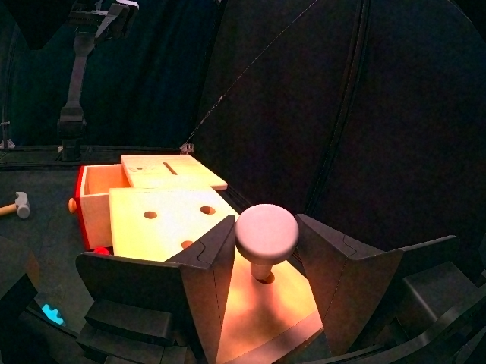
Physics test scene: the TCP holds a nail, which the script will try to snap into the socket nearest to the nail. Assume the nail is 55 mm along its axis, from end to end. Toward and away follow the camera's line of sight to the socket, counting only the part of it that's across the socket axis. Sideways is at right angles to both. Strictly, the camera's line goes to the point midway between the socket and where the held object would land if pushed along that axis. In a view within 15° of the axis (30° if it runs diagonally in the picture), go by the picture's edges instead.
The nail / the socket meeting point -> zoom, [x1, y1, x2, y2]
[200, 200, 300, 300]
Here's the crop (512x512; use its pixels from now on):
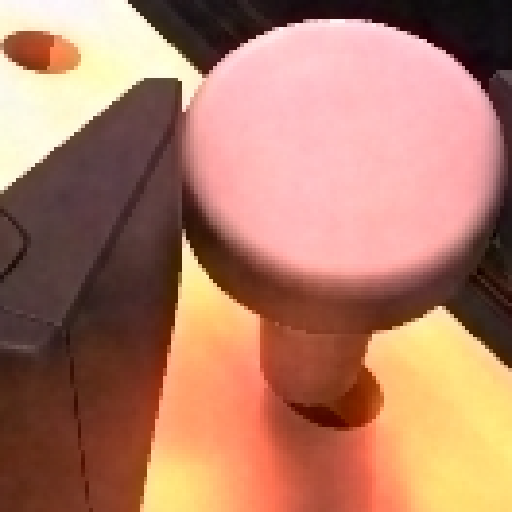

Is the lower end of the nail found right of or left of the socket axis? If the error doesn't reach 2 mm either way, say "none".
Left

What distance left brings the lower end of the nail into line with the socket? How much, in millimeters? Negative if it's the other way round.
-4.1

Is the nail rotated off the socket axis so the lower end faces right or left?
Right

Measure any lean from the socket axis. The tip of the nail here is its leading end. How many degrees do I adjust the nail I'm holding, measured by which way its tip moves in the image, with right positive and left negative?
-4°

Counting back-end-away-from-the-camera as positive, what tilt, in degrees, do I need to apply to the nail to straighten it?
26 degrees

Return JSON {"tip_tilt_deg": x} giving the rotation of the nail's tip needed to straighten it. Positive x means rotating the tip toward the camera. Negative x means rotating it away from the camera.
{"tip_tilt_deg": 26}

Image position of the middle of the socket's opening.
(330, 387)

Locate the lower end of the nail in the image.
(310, 360)

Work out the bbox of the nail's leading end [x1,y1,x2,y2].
[259, 315, 360, 407]

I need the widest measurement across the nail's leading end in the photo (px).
102

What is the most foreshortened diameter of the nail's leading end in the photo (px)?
91

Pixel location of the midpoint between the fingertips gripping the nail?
(319, 123)

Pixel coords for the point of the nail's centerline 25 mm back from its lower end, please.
(323, 280)

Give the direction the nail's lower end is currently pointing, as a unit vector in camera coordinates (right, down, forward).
[0.00, 0.73, 0.68]

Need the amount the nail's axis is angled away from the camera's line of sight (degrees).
23

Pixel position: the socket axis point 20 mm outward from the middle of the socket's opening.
(374, 285)

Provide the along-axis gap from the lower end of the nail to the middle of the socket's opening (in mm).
4.5

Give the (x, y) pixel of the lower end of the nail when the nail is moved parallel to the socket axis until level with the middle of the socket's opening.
(300, 382)

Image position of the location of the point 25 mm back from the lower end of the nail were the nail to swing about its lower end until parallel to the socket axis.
(365, 224)
